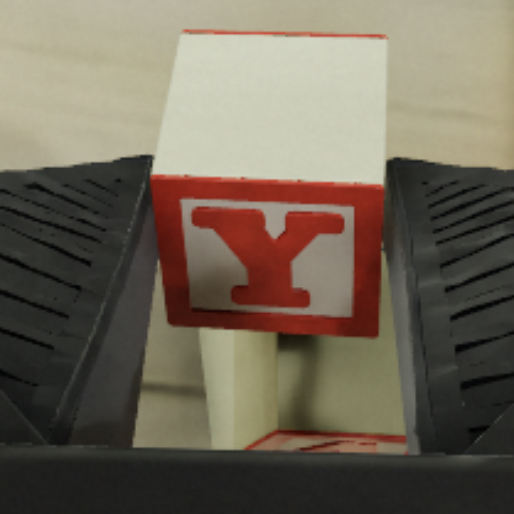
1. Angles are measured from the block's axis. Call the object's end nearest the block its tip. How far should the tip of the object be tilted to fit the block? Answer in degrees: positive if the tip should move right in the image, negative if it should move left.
-13.5°
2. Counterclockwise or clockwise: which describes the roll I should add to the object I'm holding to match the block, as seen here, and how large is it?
Counterclockwise, 8.0°.
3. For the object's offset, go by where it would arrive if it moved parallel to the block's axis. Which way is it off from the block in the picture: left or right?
Left
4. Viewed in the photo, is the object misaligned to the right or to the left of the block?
Left
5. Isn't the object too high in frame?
Yes
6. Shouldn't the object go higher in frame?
No
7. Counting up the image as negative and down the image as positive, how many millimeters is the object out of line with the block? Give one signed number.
-9 mm
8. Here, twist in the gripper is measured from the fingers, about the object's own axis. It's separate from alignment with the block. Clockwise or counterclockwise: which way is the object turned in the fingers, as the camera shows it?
clockwise
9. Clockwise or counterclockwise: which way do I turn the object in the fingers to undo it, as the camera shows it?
counterclockwise
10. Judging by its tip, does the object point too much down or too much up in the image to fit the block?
down
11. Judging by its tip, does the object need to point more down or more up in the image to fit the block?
up
